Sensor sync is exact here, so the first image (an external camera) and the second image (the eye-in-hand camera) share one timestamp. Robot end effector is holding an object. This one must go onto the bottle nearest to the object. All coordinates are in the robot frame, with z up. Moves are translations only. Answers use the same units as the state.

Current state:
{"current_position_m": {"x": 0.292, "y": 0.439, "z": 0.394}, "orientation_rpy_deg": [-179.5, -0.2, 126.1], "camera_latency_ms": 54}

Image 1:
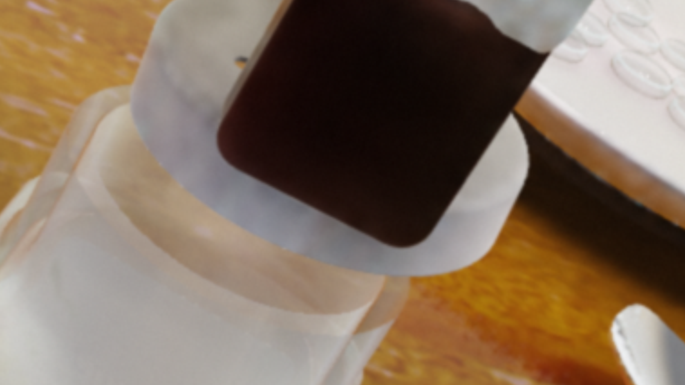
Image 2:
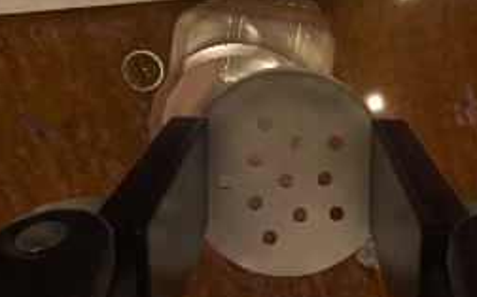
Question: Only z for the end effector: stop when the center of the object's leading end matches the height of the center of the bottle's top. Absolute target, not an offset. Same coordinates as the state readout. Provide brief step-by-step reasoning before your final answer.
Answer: Now at {"x": 0.292, "y": 0.439, "z": 0.394}
Move by {"x": 0.000, "y": 0.000, "z": -0.003}
x: 0.292 + 0.000 = 0.292
y: 0.439 + 0.000 = 0.439
z: 0.394 - 0.003 = 0.391
Answer: {"x": 0.292, "y": 0.439, "z": 0.391}

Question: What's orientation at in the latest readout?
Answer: [-179.5, -0.2, 126.1]
